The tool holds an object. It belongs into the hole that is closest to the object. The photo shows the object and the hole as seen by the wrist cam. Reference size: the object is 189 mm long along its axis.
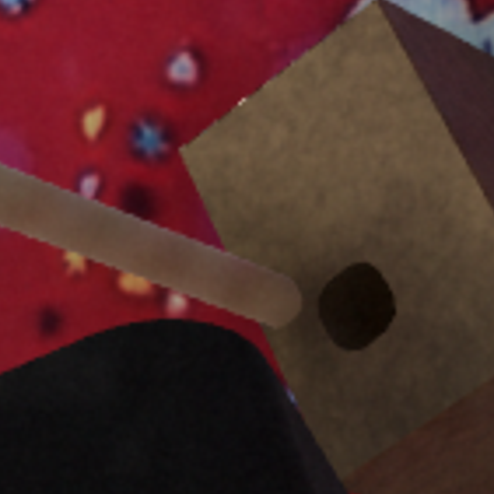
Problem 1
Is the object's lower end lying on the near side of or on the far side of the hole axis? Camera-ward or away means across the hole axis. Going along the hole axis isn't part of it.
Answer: Far side

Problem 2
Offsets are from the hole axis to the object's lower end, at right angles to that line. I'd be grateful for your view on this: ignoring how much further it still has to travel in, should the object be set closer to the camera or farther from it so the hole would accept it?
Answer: closer

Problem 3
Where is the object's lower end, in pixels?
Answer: (283, 303)

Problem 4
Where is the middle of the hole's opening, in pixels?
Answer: (356, 306)

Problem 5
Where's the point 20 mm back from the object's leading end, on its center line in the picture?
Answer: (167, 258)

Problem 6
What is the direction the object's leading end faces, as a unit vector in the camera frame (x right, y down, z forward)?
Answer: [0.68, 0.34, 0.65]

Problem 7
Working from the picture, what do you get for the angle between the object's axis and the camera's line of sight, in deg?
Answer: 35

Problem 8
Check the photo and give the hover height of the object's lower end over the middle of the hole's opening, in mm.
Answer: 2.1

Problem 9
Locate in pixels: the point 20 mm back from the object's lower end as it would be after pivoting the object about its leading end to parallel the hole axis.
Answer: (165, 260)

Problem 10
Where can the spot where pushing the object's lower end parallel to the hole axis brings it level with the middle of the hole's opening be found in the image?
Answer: (295, 307)

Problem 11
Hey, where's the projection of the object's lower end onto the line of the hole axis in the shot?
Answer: (344, 302)
